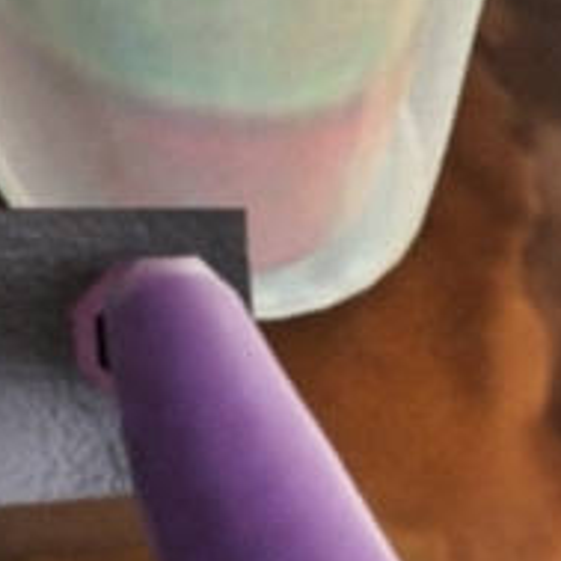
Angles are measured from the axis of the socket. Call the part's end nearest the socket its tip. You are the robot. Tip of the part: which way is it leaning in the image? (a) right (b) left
b
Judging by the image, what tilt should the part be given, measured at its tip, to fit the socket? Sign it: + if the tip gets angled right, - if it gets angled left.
7°
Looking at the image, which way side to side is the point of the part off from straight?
Left
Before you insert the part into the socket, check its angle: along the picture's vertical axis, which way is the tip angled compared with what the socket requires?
Up
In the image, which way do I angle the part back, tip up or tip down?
Tip down
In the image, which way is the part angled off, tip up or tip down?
Tip up
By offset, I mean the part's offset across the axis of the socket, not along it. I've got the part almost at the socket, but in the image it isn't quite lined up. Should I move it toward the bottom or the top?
bottom
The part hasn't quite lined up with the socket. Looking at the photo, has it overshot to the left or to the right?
It has overshot to the right.
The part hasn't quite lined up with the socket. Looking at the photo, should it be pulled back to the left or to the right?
It should be pulled back to the left.
